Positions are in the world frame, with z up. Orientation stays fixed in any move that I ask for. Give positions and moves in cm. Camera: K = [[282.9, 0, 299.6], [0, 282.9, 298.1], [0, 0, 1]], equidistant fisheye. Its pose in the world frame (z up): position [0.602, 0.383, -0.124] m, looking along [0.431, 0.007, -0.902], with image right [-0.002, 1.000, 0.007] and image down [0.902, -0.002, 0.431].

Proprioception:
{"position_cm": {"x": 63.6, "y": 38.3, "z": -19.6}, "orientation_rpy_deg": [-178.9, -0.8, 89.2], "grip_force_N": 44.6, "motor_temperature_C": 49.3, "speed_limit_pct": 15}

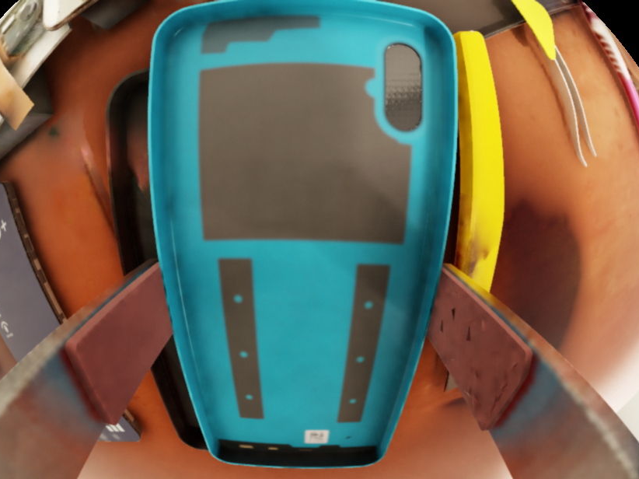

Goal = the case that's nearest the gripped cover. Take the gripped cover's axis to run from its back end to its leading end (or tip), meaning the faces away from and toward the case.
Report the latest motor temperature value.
49.3 C
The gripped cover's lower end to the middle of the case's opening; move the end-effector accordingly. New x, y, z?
{"x": 64.8, "y": 36.1, "z": -20.4}
